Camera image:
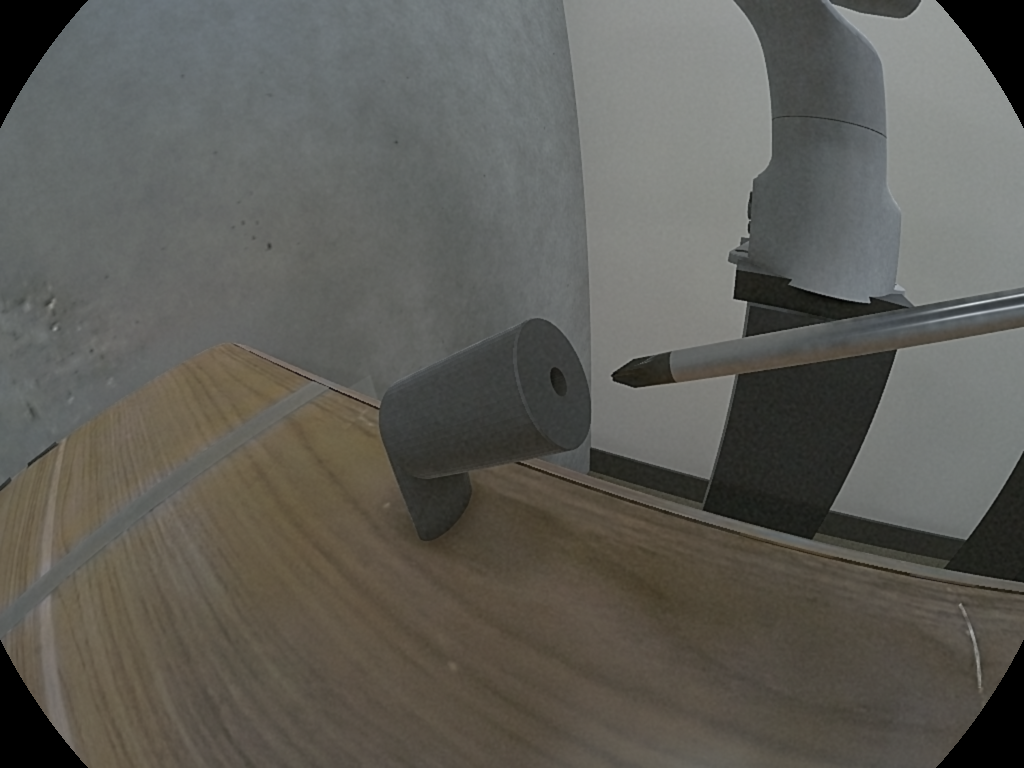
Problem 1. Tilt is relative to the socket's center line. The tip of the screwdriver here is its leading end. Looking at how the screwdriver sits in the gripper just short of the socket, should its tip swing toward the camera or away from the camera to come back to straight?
Its tip should swing 10° toward the camera.
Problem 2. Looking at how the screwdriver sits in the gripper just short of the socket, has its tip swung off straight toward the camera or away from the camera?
Its tip has swung 10° away from the camera.
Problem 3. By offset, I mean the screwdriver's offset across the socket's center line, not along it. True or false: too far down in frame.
True
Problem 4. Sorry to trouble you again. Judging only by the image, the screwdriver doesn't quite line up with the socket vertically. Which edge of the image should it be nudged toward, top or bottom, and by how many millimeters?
Top, 3 mm
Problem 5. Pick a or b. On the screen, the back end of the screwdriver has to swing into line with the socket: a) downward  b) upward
b
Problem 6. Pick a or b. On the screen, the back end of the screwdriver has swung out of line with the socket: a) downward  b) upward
a
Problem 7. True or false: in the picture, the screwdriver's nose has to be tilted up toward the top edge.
False
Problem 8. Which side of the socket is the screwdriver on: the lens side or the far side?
the far side
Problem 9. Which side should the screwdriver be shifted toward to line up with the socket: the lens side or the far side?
the lens side
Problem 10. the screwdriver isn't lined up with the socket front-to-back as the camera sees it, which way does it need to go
forward, toward the camera
